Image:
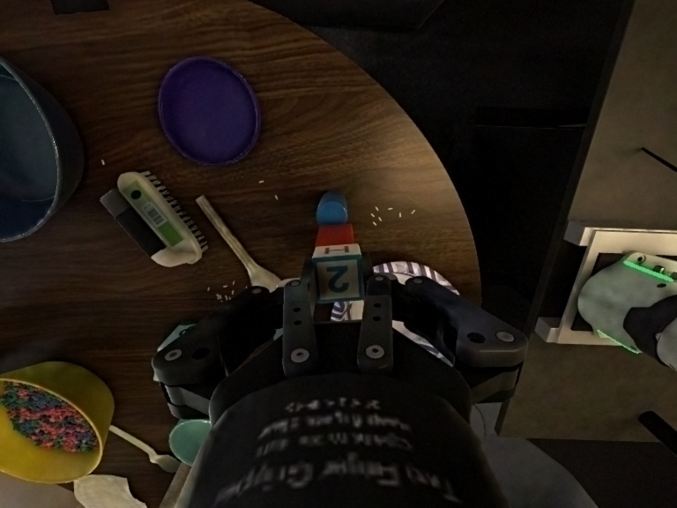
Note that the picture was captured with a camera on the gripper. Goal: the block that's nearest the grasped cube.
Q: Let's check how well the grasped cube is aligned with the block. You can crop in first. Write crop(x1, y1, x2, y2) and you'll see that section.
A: crop(280, 210, 380, 310)
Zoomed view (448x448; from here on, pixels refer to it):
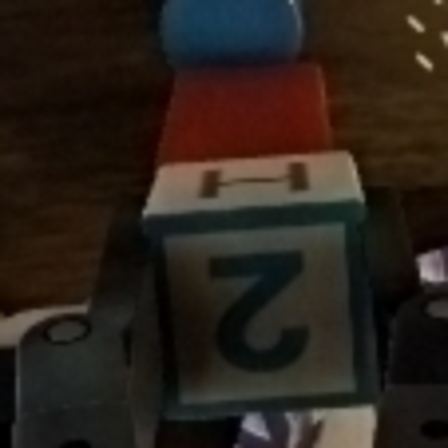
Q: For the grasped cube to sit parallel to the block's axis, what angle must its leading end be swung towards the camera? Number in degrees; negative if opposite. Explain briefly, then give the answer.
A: Leading end at (262,249)
30 mm back along its center line: (261,313)
If it were straight, that would be at (261,332)
The difference has a component of 19.4 px towards the camera
At about 6.54 px/mm, that's 19.4 / 6.54 = 3.0 mm
Its back end leans asin(3.0 / 30) = 6° that way, so its leading end points away from the camera
Answer: 6
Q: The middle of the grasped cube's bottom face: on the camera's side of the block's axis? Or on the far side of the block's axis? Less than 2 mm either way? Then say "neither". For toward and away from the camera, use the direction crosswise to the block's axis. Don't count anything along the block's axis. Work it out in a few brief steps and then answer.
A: Leading end at (262,249), block at (248,243)
Gap along the axis ≈ 9.1 mm
Pushed straight on, it lands at (262,228)
Its miss has a component of 15.8 px towards the camera
Scale that way ≈ 5.57 px/mm
Offset = 15.8 / 5.57 = 2.8 mm
Answer: camera's side
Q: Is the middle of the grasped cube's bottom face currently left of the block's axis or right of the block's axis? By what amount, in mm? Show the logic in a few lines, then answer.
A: Leading end at (262,249), block at (248,243)
Gap along the axis ≈ 9.1 mm
Pushed straight on, it lands at (262,228)
Its miss has a component of 13.4 px right
Scale that way ≈ 6.01 px/mm
Offset = 13.4 / 6.01 = 2.2 mm
Answer: right, 2.2 mm
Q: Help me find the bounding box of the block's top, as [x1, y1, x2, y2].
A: [152, 154, 341, 328]
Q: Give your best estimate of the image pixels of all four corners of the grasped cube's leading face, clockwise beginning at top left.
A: (157,164), (351,148), (363,331), (176,346)
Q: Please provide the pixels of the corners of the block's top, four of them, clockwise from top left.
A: (152,163), (335,154), (341,320), (166,328)
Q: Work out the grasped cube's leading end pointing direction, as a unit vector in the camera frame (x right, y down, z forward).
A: [0.00, -0.26, 0.97]
